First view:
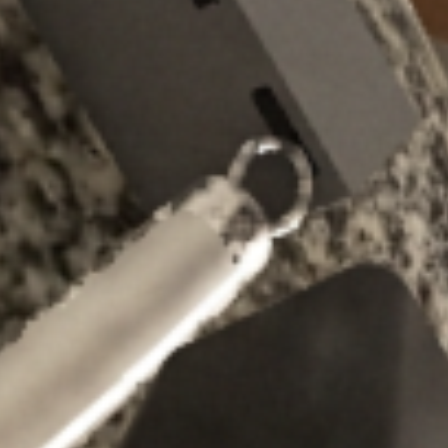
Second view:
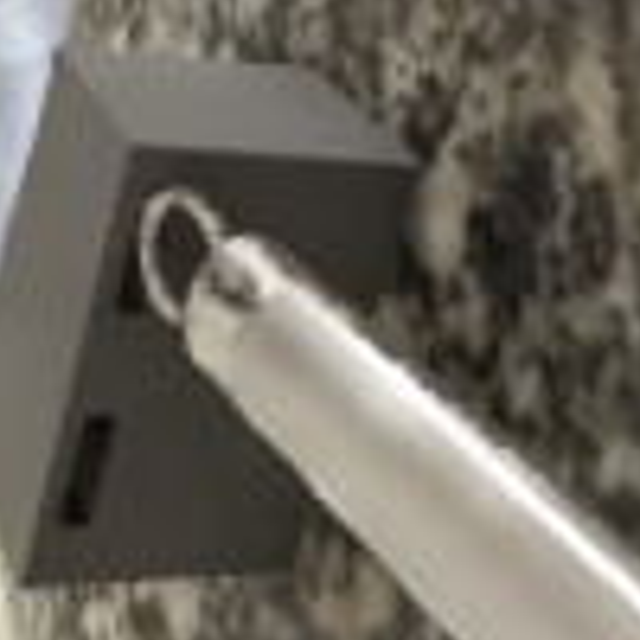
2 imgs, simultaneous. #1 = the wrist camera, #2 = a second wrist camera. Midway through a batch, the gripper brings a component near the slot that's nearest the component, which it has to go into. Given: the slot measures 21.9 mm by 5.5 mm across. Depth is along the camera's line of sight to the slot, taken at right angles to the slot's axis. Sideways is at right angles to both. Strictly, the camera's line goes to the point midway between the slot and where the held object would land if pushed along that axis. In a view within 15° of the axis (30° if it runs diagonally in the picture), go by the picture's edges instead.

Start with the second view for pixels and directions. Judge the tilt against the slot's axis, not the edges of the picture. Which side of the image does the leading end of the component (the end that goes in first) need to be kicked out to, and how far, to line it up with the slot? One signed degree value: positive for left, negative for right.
-8°
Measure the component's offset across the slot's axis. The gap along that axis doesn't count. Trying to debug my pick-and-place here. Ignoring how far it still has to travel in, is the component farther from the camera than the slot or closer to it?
Closer
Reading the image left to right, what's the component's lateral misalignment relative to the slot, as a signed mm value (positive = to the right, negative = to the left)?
+3 mm
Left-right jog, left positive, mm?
3 mm
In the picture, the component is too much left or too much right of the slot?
Too much right
